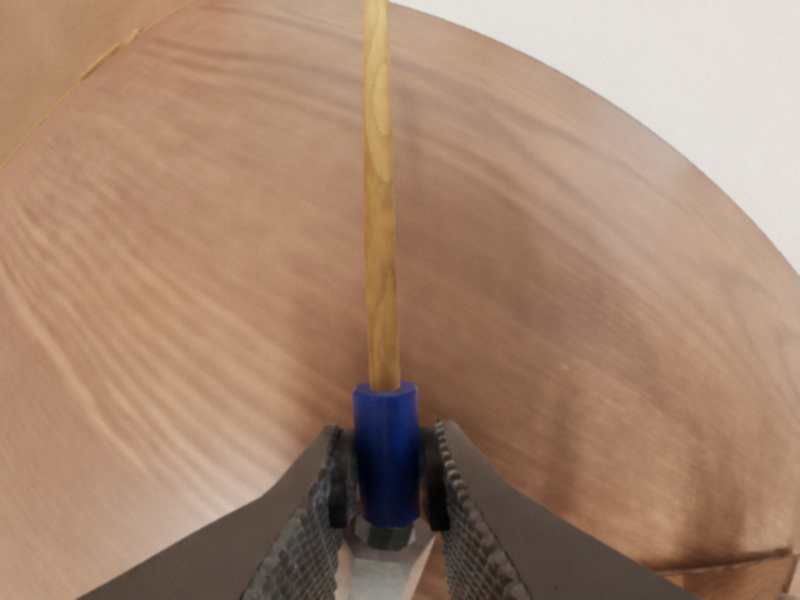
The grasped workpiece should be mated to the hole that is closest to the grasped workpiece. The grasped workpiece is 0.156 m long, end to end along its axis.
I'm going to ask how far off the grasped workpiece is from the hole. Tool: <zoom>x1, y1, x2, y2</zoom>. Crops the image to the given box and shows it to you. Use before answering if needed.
<zoom>230, 290, 540, 600</zoom>
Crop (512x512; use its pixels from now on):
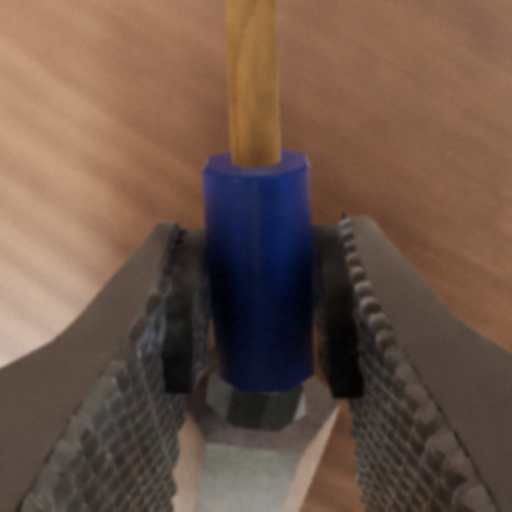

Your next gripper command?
Tilt the grasped workpiece's back end 13° right and 6° toward the camera, pivoting on its leading end. Then guide it straight in.

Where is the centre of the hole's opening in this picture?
[256, 394]

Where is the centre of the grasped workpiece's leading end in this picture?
[265, 368]

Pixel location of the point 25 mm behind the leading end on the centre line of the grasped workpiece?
[259, 231]

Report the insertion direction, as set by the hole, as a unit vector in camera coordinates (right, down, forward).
[-0.18, 0.97, 0.17]

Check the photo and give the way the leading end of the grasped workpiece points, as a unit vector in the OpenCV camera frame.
[0.03, 1.00, 0.03]

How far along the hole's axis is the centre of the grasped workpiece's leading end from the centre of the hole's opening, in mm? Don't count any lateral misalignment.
6 mm

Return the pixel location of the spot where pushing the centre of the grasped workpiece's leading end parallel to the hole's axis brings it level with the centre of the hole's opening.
[259, 394]

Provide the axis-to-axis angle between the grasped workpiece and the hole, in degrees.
15°
